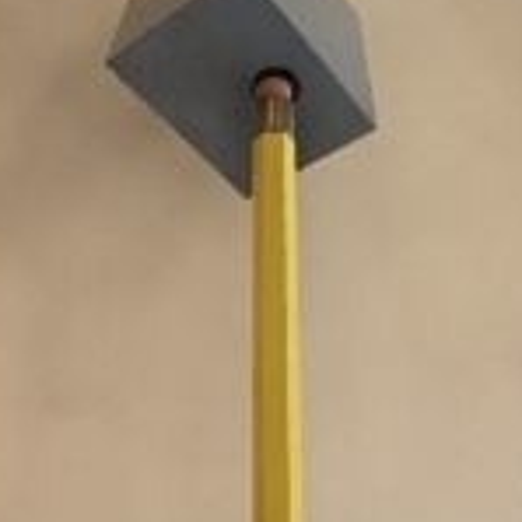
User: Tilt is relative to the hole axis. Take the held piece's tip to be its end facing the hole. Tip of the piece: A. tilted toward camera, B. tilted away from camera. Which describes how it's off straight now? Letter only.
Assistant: A

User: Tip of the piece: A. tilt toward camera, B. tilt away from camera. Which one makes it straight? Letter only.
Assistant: B
